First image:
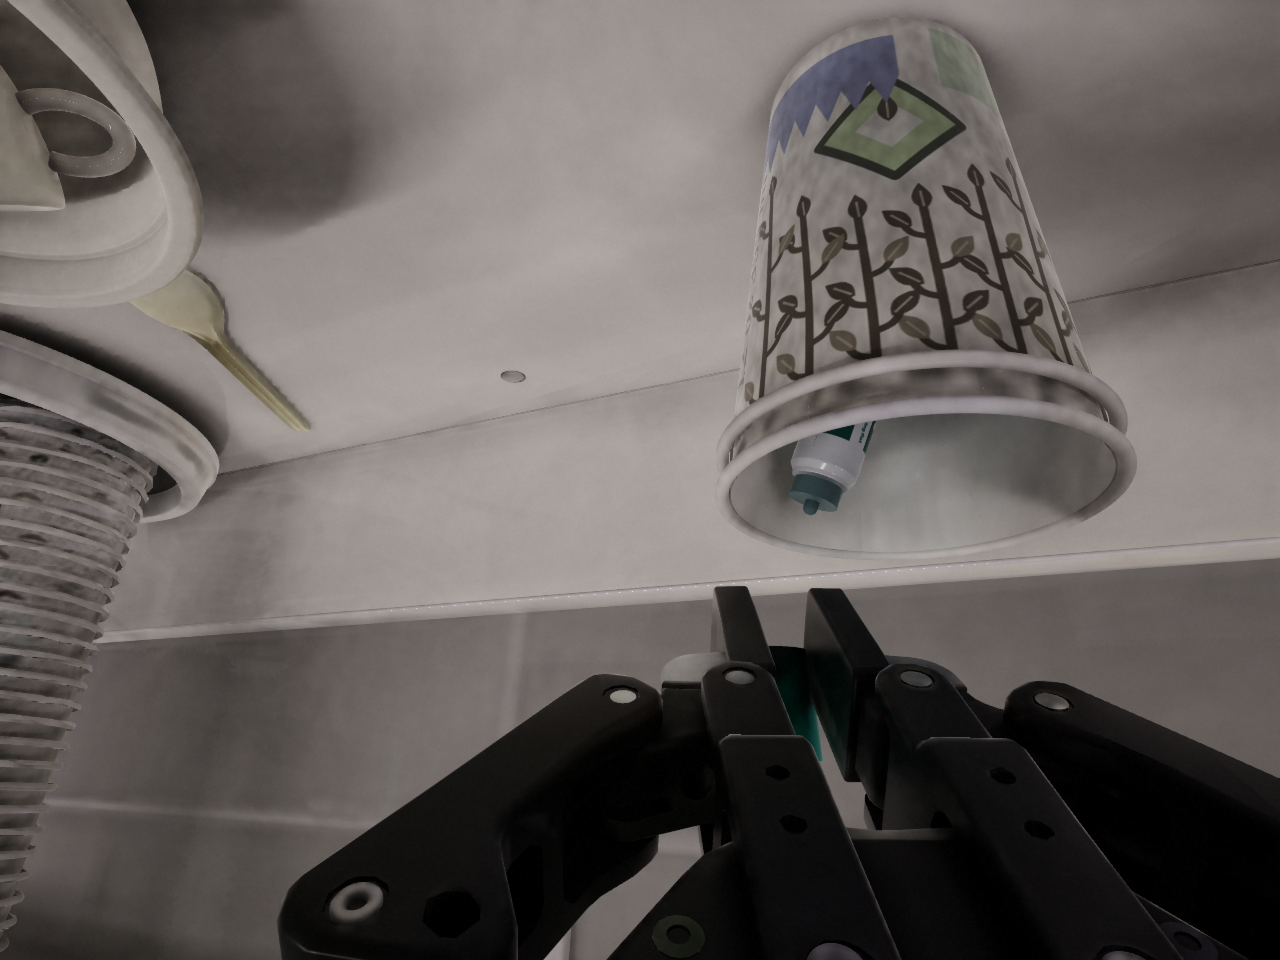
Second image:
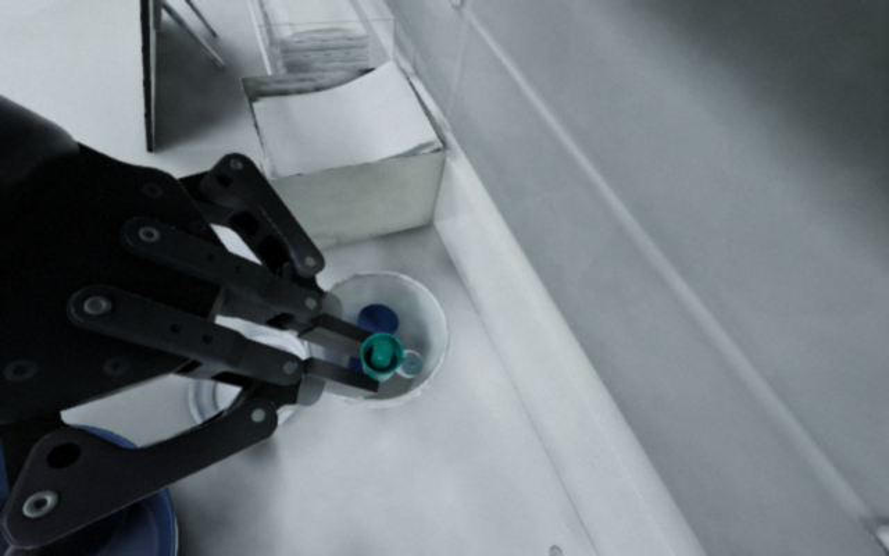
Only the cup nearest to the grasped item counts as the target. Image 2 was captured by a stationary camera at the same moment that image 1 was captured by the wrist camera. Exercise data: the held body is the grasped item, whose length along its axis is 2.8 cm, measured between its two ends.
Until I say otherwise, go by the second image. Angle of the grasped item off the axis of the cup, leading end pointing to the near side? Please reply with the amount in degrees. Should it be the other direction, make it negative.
1

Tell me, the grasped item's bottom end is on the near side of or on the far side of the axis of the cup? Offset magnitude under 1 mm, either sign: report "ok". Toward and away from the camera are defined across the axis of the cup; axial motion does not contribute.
Near side

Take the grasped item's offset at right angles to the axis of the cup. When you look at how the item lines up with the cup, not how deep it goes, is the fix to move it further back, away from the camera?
Yes

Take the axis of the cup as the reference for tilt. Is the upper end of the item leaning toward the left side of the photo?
No

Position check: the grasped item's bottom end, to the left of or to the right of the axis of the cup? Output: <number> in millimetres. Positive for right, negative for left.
-0.7

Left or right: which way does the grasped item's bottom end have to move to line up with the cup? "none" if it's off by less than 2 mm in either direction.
none
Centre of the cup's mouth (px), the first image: (909, 501)
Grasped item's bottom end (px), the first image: (773, 650)
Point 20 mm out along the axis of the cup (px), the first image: (917, 585)
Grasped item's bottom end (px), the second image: (378, 366)
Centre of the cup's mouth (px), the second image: (379, 331)
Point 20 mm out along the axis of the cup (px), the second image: (379, 319)
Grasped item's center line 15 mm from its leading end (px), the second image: (381, 358)
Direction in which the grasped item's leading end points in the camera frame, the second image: [-0.24, 0.49, 0.84]
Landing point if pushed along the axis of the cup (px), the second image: (379, 381)
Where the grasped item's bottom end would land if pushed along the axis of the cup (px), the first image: (771, 501)
